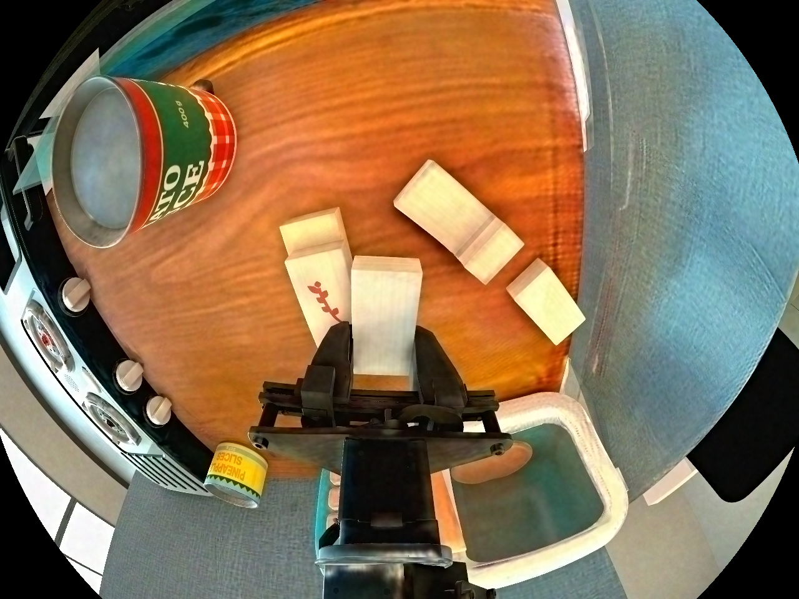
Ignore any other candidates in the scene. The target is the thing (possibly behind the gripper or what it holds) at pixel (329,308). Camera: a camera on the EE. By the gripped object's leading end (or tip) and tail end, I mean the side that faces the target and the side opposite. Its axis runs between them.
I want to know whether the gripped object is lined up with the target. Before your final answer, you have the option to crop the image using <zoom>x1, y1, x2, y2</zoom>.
<zoom>280, 150, 560, 430</zoom>
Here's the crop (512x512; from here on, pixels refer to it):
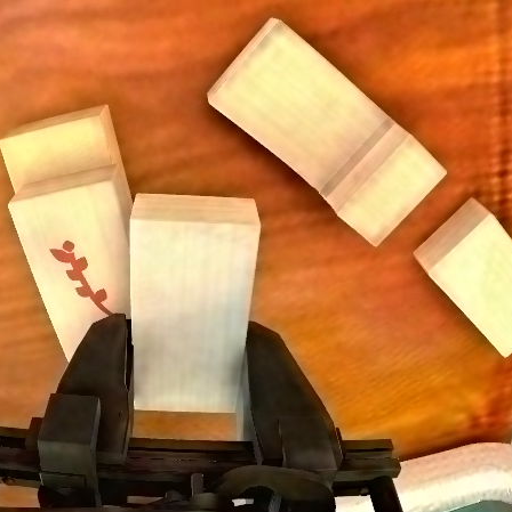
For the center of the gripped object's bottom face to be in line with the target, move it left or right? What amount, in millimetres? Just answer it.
Left, 28 mm
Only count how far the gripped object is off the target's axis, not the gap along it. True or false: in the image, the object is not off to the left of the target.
True
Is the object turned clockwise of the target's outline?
Yes.
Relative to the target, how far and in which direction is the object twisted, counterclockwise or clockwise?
It's twisted 14° clockwise.
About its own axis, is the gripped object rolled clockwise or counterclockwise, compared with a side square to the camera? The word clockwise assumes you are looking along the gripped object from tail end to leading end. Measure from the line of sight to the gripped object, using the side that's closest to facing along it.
Clockwise
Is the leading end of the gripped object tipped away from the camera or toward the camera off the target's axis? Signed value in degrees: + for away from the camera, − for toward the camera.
-2
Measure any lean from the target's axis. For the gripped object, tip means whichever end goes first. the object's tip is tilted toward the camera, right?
yes
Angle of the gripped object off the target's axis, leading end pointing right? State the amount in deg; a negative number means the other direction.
0
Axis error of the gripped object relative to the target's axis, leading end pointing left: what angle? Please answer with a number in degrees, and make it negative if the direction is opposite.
0
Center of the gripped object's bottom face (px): (189, 297)
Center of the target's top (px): (90, 290)
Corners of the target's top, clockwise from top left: (5, 203), (113, 179), (166, 365), (74, 379)
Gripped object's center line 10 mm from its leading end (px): (189, 319)
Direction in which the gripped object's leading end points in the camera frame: [-0.04, -0.53, 0.85]
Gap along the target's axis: 2 mm
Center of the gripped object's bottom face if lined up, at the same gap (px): (88, 295)
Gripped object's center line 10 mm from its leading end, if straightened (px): (190, 318)
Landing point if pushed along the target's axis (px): (189, 292)
